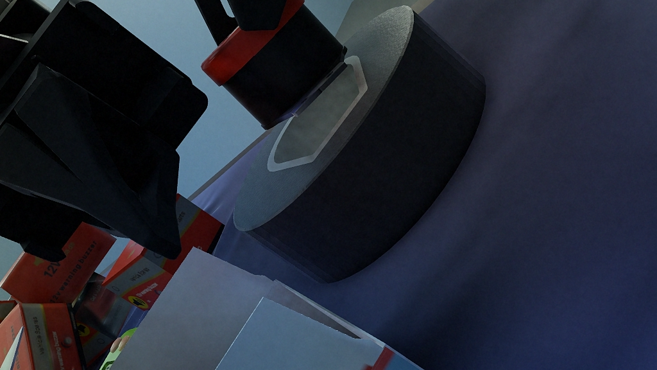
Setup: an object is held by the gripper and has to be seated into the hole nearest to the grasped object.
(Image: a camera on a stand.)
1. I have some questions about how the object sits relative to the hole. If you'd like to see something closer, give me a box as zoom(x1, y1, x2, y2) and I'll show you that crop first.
zoom(220, 0, 420, 200)
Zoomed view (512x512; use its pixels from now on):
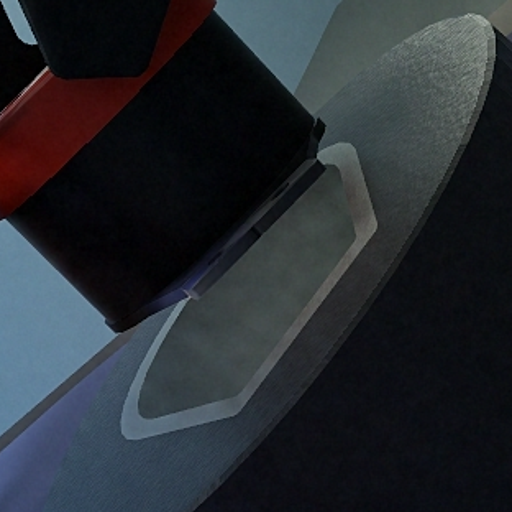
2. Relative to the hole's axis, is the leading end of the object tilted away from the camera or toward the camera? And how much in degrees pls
toward, 3°
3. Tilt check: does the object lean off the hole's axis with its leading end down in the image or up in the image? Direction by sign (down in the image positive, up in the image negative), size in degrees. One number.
7
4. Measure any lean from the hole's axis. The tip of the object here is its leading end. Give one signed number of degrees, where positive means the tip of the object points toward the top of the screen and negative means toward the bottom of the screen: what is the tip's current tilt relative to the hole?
-7
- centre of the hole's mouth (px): x=246, y=294
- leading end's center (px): x=225, y=228
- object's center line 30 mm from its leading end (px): x=98, y=96
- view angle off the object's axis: 82°
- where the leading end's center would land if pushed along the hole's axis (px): x=269, y=264
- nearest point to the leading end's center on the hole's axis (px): x=201, y=259
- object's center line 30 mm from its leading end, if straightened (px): x=83, y=115
